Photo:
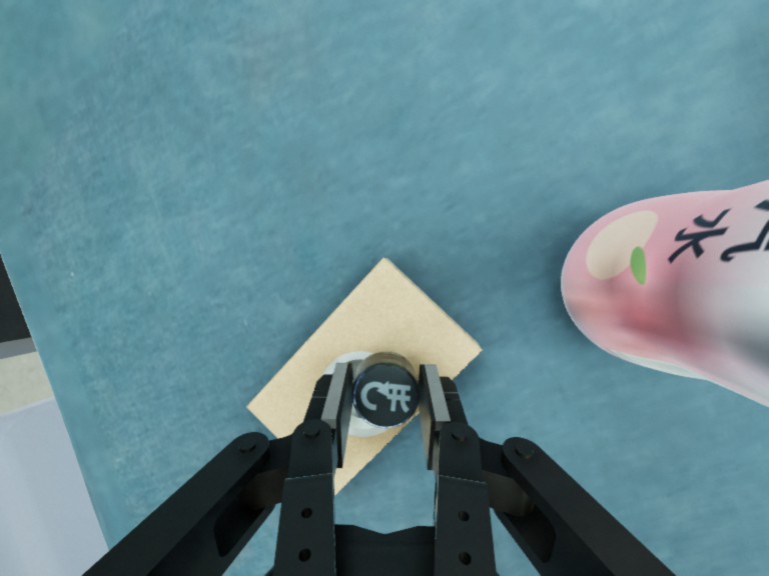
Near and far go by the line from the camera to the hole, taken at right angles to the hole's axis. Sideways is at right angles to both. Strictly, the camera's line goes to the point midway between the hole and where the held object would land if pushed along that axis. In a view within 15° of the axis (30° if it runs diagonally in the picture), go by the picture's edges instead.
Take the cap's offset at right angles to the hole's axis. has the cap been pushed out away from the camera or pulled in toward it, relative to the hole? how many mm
pulled in toward the camera, 12.2 mm
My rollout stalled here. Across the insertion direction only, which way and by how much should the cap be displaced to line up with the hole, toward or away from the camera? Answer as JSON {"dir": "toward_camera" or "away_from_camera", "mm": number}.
{"dir": "away_from_camera", "mm": 12.2}
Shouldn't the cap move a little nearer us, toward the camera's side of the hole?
No
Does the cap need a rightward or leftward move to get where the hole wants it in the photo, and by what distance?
Leftward, 8.5 mm
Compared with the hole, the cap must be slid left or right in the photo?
Left
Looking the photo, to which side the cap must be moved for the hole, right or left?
Left
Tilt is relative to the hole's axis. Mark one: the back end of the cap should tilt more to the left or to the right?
left
